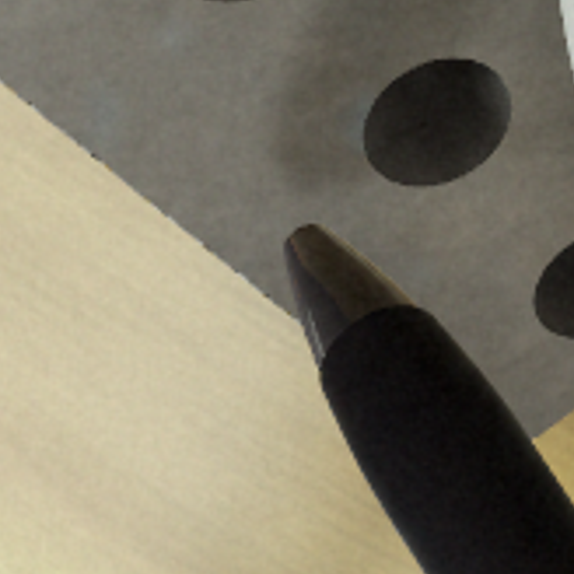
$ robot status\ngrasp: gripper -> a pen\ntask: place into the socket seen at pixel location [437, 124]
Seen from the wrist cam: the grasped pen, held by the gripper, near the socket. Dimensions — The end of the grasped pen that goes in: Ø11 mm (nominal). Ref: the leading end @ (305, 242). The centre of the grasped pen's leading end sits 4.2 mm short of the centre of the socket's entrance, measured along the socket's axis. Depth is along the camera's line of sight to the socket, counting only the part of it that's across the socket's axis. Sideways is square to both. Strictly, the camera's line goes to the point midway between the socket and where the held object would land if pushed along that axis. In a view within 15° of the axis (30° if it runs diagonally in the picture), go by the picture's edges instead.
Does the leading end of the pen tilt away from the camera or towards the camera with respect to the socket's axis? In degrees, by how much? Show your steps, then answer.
If it were straight, the pen would be seen about 42° from end-on
It's seen about 45° from end-on
Its rear end leans 45 - 42 = 3° away from the camera, so its leading end points towards the camera
So: Towards, 3°

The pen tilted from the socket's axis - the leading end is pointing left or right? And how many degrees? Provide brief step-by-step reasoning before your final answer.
Leading end at (305, 242)
30 mm back along its center line: (479, 512)
If it were straight, that would be at (426, 520)
The difference has a component of 50.4 px right
At about 15.1 px/mm, that's 50.4 / 15.1 = 3.3 mm
Its rear end leans asin(3.3 / 30) = 6° that way, so its leading end points left
So: Left, 6°

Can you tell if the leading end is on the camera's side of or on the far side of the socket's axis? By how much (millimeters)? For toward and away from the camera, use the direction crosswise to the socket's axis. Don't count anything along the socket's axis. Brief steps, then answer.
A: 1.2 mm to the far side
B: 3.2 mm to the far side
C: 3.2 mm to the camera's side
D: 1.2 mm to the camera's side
Leading end at (305, 242), socket at (437, 124)
Gap along the axis ≈ 4.2 mm
Pushed straight in, it lands at (291, 209)
Its miss has a component of 12.2 px away from the camera
Scale that way ≈ 9.78 px/mm
Offset = 12.2 / 9.78 = 1.2 mm
So: A

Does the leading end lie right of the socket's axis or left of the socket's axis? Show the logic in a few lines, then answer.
Leading end at (305, 242), socket at (437, 124)
Gap along the axis ≈ 4.2 mm
Pushed straight in, it lands at (291, 209)
Its miss has a component of 168.9 px left
Scale that way ≈ 12.87 px/mm
Offset = 168.9 / 12.87 = 13.1 mm
So: Left

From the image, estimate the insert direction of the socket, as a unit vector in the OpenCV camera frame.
[-0.27, -0.63, 0.73]

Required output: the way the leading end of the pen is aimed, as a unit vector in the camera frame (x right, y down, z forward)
[-0.39, -0.62, 0.68]
